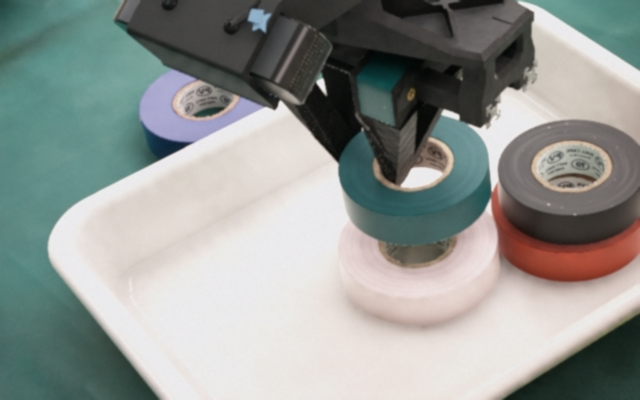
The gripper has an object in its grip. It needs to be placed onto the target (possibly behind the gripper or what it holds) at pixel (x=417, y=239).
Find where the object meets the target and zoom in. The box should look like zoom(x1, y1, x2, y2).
zoom(240, 70, 560, 390)
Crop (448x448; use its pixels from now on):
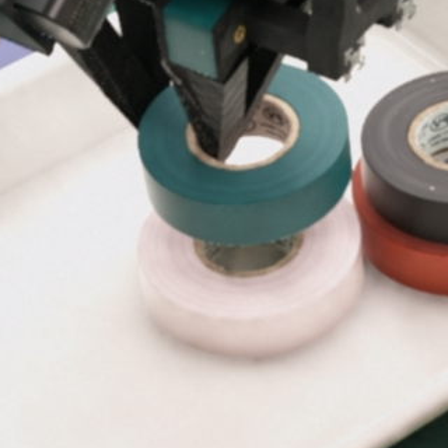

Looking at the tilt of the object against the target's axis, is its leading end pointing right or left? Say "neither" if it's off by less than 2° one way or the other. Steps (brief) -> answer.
Leading end at (247, 170)
10 mm back along its center line: (244, 149)
If it were straight, that would be at (245, 148)
The difference has a component of 0.6 px left
At about 3.02 px/mm, that's 0.6 / 3.02 = 0.2 mm
Its top leans asin(0.2 / 10) = 1° that way, so its leading end points right
So: neither

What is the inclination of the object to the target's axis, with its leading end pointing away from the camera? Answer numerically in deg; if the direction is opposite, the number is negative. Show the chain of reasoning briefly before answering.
If it were straight, the object would be seen about 49° from end-on
It's seen about 46° from end-on
Its top leans 49 - 46 = 3° towards the camera, so its leading end points away from the camera
So: 3

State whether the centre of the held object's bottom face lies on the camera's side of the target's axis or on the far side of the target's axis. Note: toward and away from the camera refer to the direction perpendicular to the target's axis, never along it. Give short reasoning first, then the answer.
Leading end at (247, 170), target at (248, 237)
Gap along the axis ≈ 20.4 mm
Pushed straight on, it lands at (252, 215)
Its miss has a component of 21.4 px away from the camera
Scale that way ≈ 2.0 px/mm
Offset = 21.4 / 2.0 = 10.7 mm
So: Far side

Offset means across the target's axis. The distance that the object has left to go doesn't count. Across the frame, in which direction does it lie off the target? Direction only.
right

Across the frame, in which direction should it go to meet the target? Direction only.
left
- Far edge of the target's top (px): (239, 164)
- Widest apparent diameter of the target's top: 224 px
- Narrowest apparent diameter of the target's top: 152 px
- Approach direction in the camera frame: [0.13, 0.74, 0.66]
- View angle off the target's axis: 47°
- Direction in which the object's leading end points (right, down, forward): [0.14, 0.71, 0.68]
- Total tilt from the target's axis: 3°
